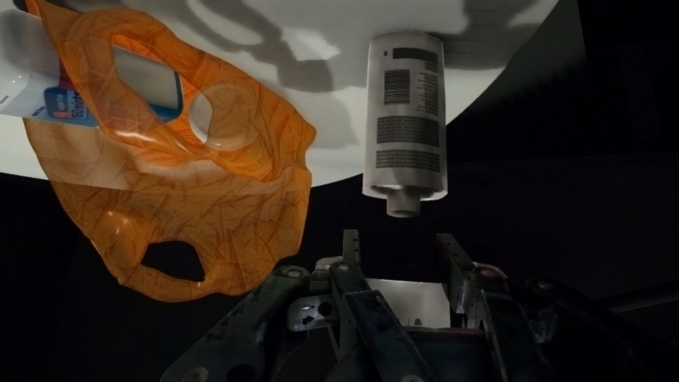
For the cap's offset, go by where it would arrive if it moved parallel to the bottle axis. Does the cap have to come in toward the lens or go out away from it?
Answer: out
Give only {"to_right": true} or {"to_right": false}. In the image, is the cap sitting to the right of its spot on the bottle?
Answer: {"to_right": false}
